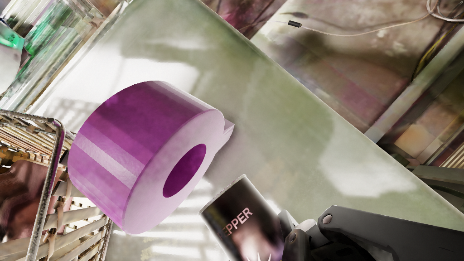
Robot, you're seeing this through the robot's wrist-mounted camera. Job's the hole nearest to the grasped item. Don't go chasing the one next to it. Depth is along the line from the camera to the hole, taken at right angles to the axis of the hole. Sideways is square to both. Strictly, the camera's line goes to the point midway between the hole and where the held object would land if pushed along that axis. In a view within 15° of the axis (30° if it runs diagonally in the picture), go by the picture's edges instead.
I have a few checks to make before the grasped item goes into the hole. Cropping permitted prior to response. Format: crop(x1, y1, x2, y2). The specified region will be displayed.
crop(110, 51, 320, 261)
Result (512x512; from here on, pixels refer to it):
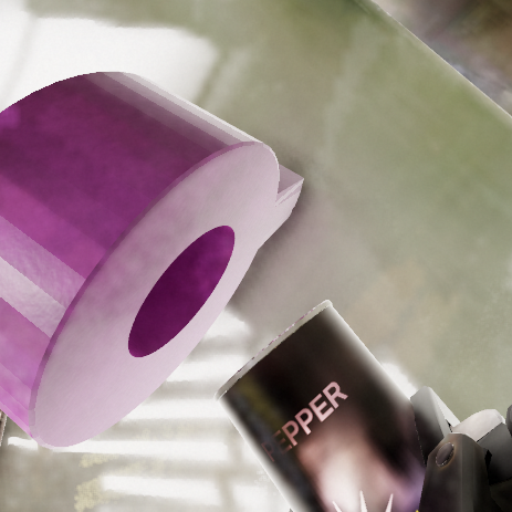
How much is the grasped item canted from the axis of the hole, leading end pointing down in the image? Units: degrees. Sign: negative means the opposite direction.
-18
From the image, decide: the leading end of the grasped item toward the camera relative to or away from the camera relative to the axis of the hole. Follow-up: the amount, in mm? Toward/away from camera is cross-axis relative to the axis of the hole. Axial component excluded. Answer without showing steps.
11.3 mm away
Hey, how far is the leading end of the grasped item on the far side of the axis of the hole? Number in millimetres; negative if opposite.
11.3
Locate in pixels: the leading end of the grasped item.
[273, 346]
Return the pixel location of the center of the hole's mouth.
[187, 289]
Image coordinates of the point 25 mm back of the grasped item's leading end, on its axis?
[328, 419]
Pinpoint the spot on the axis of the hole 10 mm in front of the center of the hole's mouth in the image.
[215, 308]
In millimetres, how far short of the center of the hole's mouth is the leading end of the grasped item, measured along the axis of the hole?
28.4 mm
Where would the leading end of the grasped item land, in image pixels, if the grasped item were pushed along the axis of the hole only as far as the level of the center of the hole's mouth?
[199, 294]
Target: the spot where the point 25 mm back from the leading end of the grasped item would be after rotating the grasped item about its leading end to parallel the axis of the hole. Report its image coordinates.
[346, 396]
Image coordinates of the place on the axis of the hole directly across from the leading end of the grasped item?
[268, 346]
